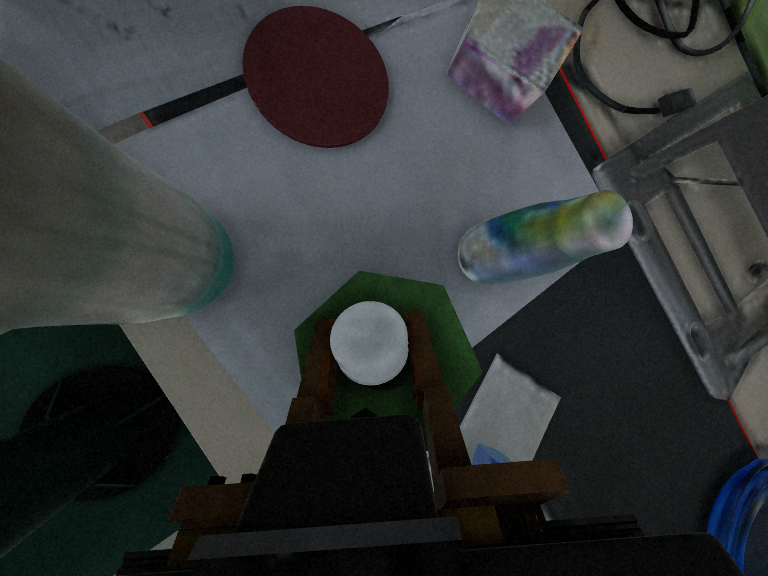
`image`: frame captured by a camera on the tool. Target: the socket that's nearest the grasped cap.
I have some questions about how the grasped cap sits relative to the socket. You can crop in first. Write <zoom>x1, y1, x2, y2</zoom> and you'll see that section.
<zoom>290, 260, 460, 430</zoom>
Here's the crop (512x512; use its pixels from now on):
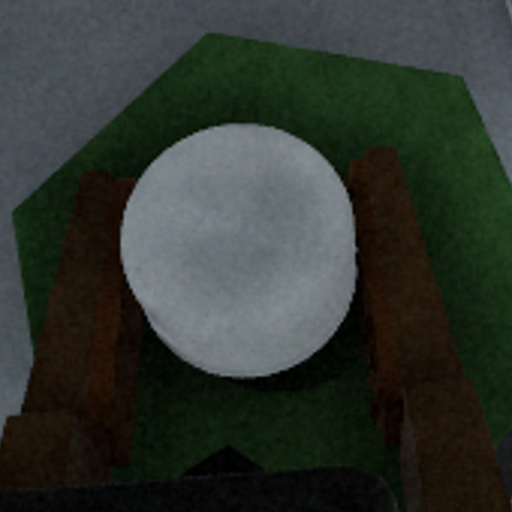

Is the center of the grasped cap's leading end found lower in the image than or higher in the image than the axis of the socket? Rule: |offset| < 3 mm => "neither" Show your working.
Leading end at [247, 265], socket at [279, 270]
Gap along the axis ≈ 7.6 mm
Pushed straight in, it lands at [253, 278]
Its miss has a component of 7.4 px toward the bottom of the picture
Scale that way ≈ 6.72 px/mm
Offset = 7.4 / 6.72 = 1.1 mm
So: neither

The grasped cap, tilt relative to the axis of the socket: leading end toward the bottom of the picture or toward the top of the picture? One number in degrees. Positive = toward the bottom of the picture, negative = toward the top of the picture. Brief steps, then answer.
Leading end at [247, 265]
10 mm back along its center line: [240, 241]
If it were straight, that would be at [239, 245]
The difference has a component of 4.1 px toward the top of the picture
At about 7.58 px/mm, that's 4.1 / 7.58 = 0.5 mm
Its tail end leans asin(0.5 / 10) = 3° that way, so its leading end points toward the bottom of the picture
So: 3

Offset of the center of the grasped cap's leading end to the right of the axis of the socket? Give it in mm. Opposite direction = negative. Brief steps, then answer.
Leading end at [247, 265], socket at [279, 270]
Gap along the axis ≈ 7.6 mm
Pushed straight in, it lands at [253, 278]
Its miss has a component of 26.5 px to the left
Scale that way ≈ 6.72 px/mm
Offset = 26.5 / 6.72 = 3.9 mm
So: -3.9
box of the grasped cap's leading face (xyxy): [140, 165, 357, 378]
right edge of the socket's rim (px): [395, 268]
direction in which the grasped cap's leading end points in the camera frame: [0.06, 0.50, 0.87]
